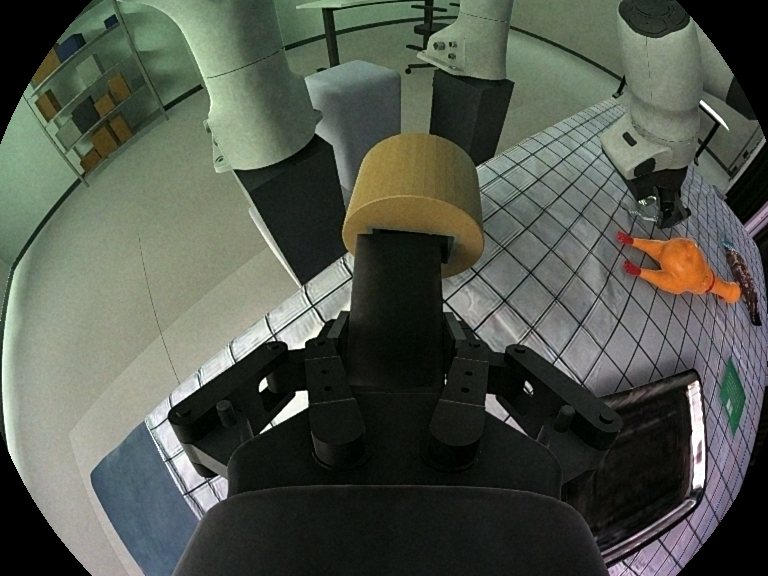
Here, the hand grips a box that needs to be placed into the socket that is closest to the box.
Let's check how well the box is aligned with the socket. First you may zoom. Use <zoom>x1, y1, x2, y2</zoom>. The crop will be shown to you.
<zoom>240, 190, 520, 470</zoom>
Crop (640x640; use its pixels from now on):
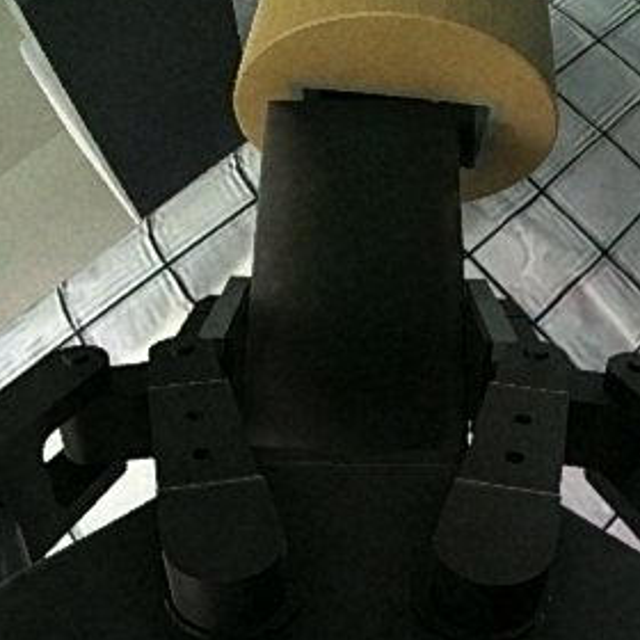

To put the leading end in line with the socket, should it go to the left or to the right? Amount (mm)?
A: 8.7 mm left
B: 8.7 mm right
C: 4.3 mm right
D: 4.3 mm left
B

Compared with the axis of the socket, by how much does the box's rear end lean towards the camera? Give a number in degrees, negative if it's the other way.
0
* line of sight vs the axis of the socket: 55 degrees
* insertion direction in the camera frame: [0.14, -0.89, 0.44]
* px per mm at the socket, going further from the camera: 2.1
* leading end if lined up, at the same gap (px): [393, 139]
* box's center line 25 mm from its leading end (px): [361, 212]
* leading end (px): [362, 130]
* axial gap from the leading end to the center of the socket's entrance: 3.0 mm
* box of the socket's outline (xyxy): [301, 87, 492, 169]

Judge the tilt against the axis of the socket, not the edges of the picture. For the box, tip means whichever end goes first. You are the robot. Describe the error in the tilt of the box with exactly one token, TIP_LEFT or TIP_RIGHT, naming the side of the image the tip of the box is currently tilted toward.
TIP_LEFT

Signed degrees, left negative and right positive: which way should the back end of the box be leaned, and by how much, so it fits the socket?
-6°
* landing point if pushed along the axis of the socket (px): [363, 121]

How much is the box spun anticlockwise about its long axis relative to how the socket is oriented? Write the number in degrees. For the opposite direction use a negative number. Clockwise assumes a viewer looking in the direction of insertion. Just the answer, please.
1

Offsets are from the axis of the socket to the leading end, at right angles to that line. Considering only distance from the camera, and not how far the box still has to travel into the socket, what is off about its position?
It is too close to the camera
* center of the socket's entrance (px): [394, 130]
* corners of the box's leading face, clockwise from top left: [266, 97], [457, 99], [445, 160], [279, 159]
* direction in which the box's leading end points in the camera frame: [0.04, -0.90, 0.44]
